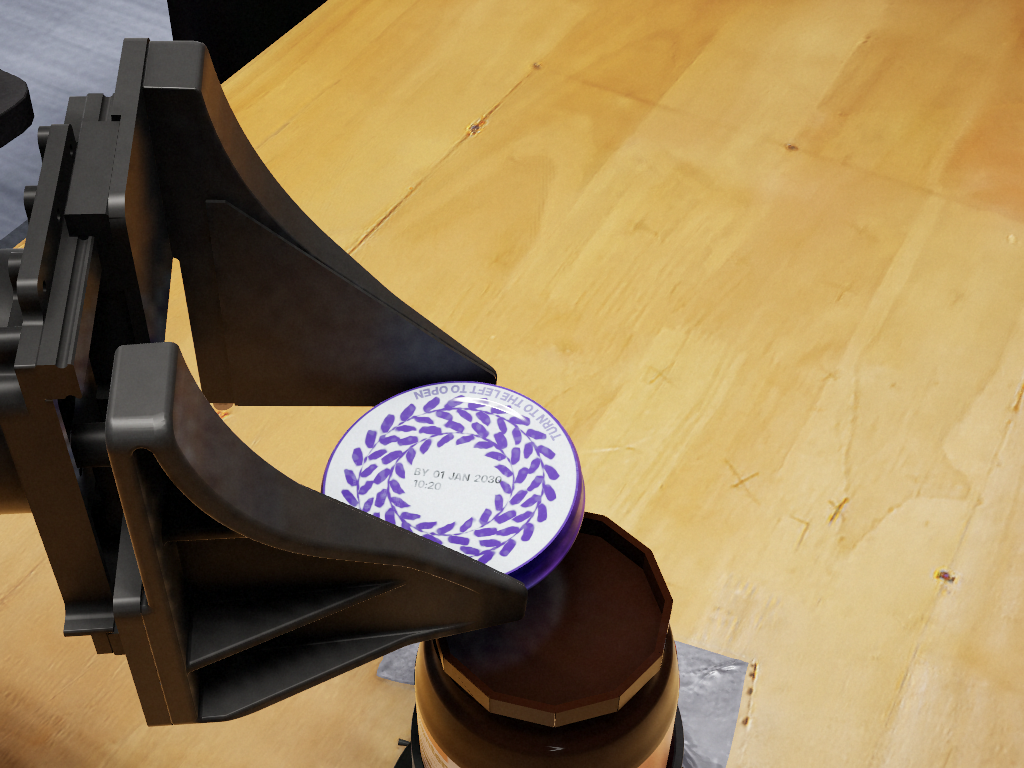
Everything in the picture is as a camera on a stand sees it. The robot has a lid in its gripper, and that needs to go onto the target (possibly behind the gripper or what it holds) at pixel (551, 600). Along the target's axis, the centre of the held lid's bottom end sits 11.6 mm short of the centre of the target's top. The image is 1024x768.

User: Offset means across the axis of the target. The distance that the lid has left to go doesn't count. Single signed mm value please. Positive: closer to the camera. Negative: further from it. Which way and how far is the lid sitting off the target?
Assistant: -23.0
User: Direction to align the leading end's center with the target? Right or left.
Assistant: right
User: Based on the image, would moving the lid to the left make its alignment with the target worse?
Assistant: Yes
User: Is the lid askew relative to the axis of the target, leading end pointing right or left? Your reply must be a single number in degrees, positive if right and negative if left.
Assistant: 4
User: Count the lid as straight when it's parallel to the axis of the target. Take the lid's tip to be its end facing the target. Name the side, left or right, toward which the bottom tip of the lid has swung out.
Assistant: right
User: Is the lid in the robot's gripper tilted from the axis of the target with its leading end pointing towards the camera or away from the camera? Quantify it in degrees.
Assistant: 2° away
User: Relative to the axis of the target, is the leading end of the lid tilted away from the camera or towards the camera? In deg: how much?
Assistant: 2° away
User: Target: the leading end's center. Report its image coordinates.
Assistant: [453, 499]
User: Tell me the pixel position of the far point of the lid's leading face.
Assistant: [455, 399]
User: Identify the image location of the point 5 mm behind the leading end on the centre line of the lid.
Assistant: [451, 488]
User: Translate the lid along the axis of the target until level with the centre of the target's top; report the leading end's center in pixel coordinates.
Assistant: [455, 526]
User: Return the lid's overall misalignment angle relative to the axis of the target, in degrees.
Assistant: 4
